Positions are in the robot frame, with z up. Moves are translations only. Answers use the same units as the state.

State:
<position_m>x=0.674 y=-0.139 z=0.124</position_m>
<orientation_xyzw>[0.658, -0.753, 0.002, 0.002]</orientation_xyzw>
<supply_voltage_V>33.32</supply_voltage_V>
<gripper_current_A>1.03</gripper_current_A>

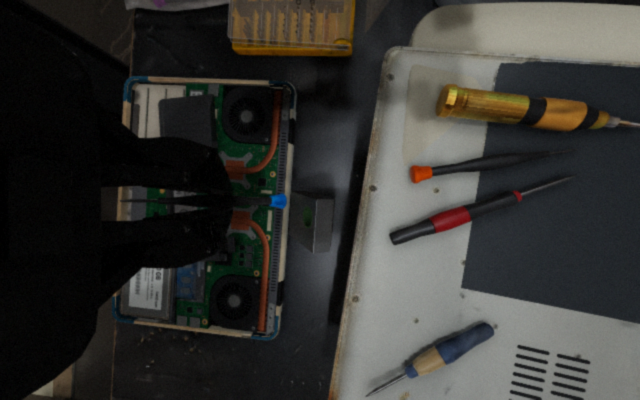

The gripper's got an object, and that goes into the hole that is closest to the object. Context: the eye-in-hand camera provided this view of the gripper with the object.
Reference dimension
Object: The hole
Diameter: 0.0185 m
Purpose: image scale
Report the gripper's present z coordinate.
0.124
